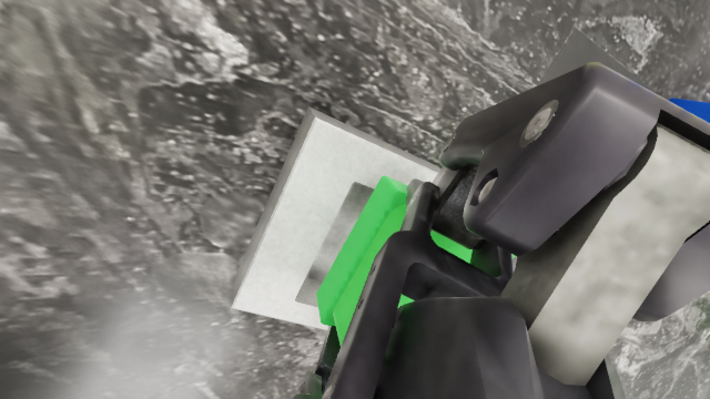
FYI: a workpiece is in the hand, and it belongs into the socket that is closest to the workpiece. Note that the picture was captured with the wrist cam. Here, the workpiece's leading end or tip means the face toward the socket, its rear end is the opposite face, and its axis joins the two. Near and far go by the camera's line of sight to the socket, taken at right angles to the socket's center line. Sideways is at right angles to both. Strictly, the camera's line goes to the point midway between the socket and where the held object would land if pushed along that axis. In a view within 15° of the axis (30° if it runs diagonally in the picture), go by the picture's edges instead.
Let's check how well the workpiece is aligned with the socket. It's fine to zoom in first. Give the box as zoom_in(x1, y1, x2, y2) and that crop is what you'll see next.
zoom_in(210, 70, 530, 390)
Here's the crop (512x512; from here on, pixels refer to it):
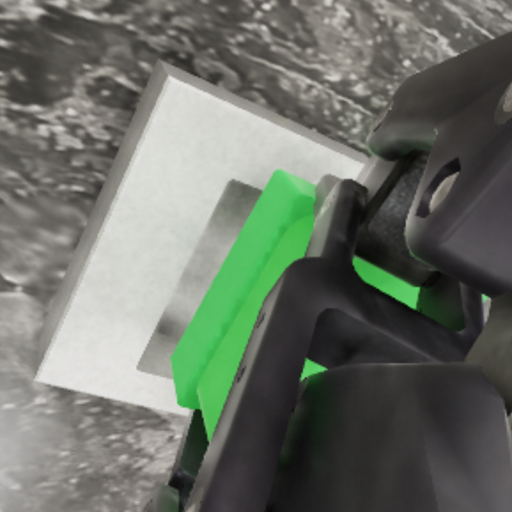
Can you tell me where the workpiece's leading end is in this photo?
[268, 287]
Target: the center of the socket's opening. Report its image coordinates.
[231, 295]
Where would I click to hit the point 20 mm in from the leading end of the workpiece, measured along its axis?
[290, 328]
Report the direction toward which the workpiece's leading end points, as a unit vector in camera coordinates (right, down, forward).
[-0.21, -0.39, 0.90]
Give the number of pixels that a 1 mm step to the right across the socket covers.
3.5
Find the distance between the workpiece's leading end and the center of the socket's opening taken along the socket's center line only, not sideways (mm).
7.3
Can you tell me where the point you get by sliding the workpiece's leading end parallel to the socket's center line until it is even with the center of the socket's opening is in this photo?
[261, 274]
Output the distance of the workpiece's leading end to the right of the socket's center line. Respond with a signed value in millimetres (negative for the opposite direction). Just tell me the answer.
10.5
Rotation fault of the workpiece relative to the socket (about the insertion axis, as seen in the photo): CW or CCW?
CW
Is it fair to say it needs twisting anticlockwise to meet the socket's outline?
Yes
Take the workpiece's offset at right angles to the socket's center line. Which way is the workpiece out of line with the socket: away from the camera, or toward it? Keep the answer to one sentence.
It is out of line toward the camera.
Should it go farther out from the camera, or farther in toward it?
Farther out from the camera, 2.3 mm.
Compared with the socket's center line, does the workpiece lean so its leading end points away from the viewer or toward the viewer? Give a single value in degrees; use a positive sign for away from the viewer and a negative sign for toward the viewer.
-0.6
